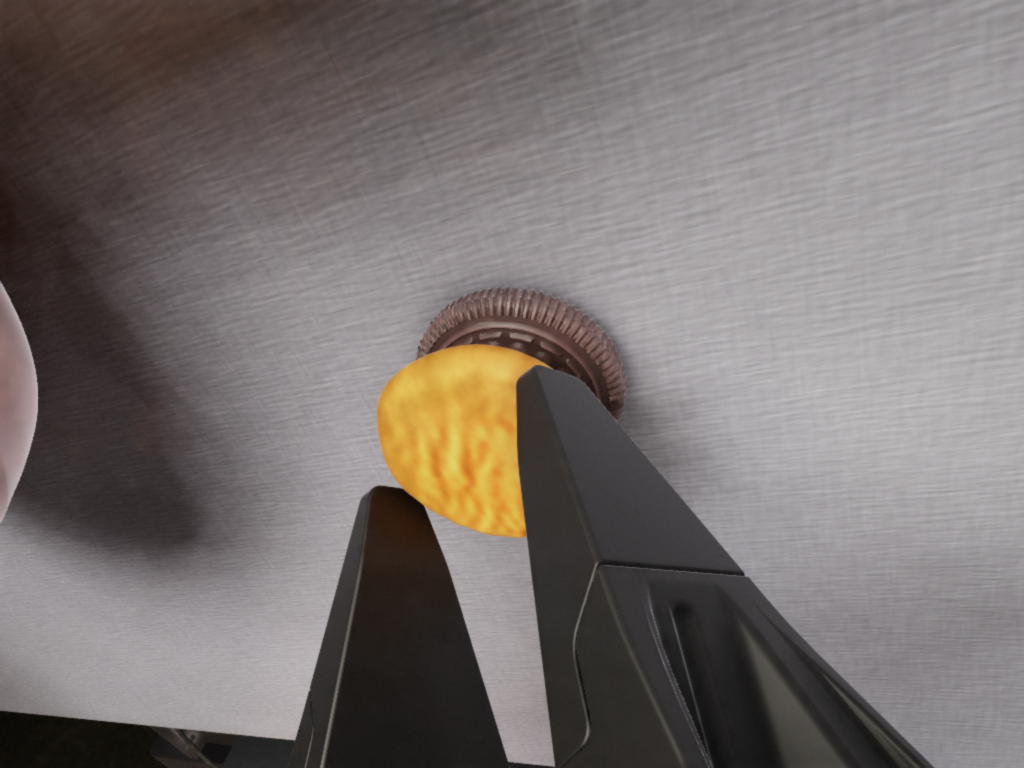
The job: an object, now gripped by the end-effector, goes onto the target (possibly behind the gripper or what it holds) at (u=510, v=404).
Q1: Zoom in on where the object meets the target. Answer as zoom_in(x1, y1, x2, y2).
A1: zoom_in(290, 190, 640, 540)
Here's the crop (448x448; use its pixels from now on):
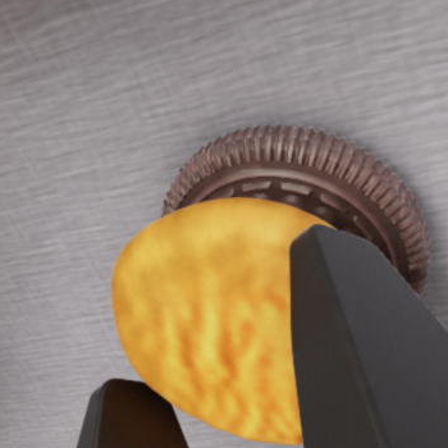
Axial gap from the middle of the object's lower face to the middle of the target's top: 15.1 mm
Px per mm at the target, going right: 6.3
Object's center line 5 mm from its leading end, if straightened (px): (258, 344)

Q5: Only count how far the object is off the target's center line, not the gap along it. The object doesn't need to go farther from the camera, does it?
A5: Yes, it does.

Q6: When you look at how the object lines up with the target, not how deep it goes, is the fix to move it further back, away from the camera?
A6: Yes
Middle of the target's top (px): (282, 274)

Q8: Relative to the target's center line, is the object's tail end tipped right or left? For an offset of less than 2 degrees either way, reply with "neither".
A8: neither

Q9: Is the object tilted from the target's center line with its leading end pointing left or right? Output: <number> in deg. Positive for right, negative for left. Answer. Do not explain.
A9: 1
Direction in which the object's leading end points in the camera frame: [0.26, -0.62, 0.74]
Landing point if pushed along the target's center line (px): (291, 251)
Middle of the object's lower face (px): (267, 319)
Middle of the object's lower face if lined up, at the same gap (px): (258, 341)

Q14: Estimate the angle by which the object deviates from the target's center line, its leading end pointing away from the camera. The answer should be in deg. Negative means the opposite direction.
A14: 0

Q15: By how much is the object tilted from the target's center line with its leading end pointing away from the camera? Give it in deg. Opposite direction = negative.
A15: 0
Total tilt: 1 degree
